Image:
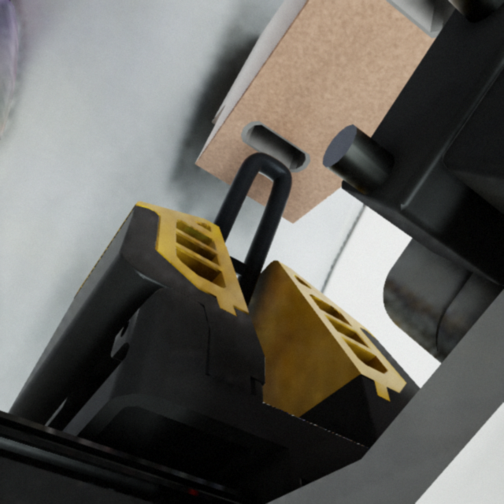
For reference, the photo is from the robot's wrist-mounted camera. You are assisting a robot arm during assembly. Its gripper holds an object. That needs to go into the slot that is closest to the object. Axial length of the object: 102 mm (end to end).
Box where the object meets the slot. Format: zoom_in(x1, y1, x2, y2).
zoom_in(150, 100, 340, 290)
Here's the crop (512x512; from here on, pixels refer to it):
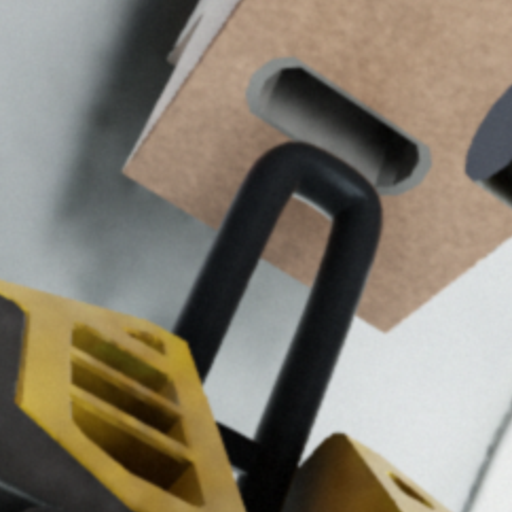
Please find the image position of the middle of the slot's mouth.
(338, 129)
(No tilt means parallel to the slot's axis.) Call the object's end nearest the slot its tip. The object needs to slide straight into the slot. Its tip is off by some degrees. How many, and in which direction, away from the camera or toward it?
13 degrees, toward the camera.
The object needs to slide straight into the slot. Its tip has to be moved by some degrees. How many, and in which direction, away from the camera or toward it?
13 degrees, away from the camera.
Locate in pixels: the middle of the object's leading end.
(332, 161)
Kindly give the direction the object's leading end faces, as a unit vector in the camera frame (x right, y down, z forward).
[0.36, -0.88, 0.32]
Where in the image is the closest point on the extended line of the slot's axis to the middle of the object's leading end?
(330, 149)
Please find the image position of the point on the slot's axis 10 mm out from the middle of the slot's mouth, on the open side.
(317, 184)
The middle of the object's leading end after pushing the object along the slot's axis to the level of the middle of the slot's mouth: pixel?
(340, 141)
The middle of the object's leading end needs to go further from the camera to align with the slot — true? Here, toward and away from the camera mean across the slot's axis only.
no
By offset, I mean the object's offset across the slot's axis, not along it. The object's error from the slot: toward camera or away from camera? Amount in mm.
Away from camera, 1.8 mm.
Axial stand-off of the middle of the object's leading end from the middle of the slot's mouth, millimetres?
3.8 mm
